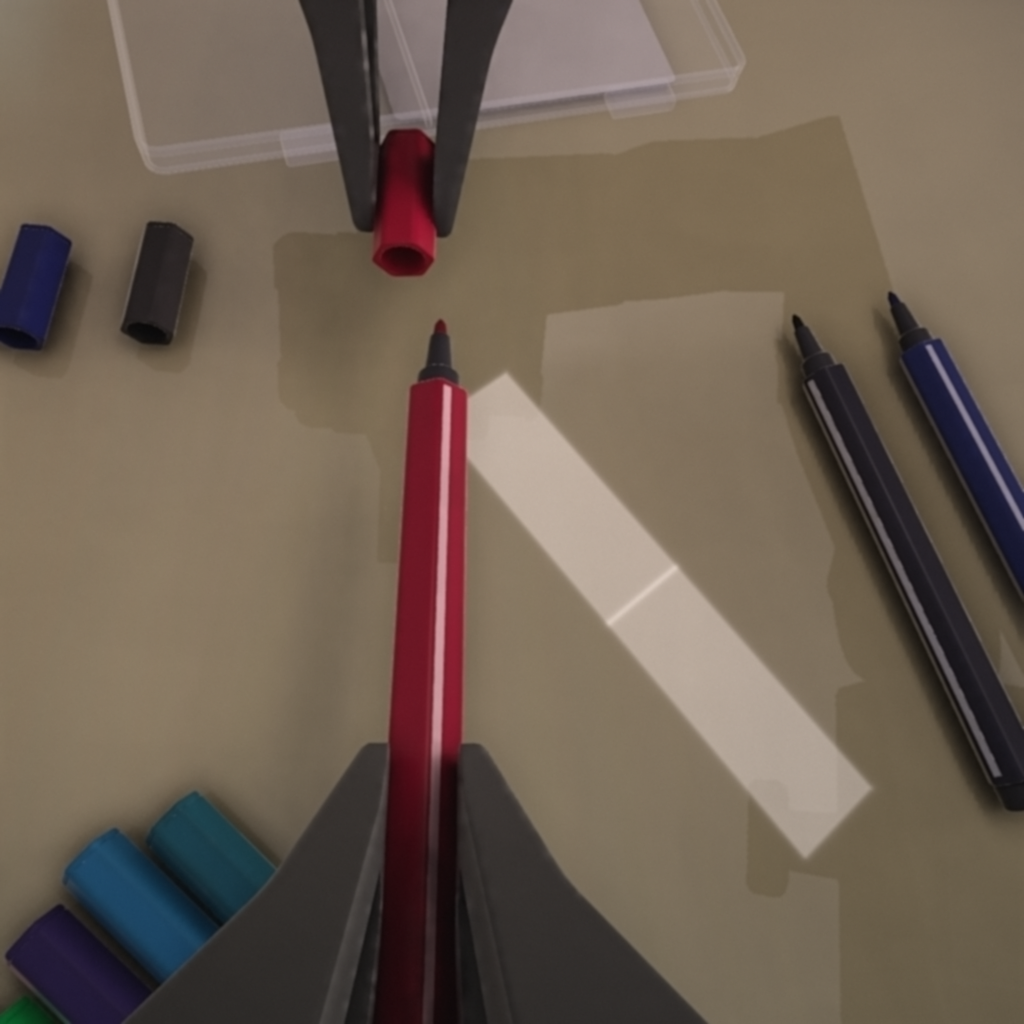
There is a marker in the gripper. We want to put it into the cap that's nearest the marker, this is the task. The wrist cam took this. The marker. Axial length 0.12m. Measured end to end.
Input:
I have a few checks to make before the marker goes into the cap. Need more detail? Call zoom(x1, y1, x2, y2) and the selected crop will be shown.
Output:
zoom(320, 210, 600, 490)
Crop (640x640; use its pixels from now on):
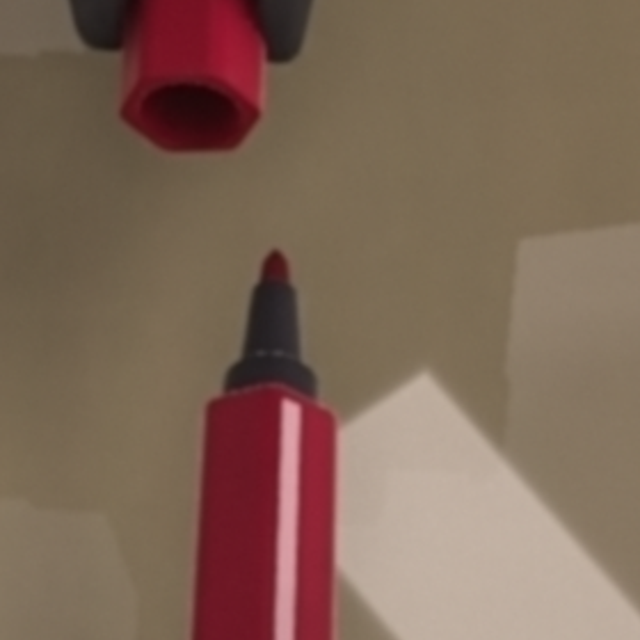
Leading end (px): [276, 249]
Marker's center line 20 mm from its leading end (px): [268, 454]
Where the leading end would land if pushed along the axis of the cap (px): [279, 124]
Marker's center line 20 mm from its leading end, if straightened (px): [269, 479]
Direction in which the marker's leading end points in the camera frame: [-0.02, -0.87, 0.49]
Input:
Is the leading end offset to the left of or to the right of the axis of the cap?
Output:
Right
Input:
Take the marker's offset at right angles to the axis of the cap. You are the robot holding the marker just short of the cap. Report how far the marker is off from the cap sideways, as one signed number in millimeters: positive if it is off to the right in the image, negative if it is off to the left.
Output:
+7 mm
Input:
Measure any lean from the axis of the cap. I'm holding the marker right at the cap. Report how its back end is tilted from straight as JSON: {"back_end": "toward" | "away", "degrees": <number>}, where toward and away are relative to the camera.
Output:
{"back_end": "toward", "degrees": 10}
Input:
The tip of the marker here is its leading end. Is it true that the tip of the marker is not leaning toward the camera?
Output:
Yes
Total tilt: 10°
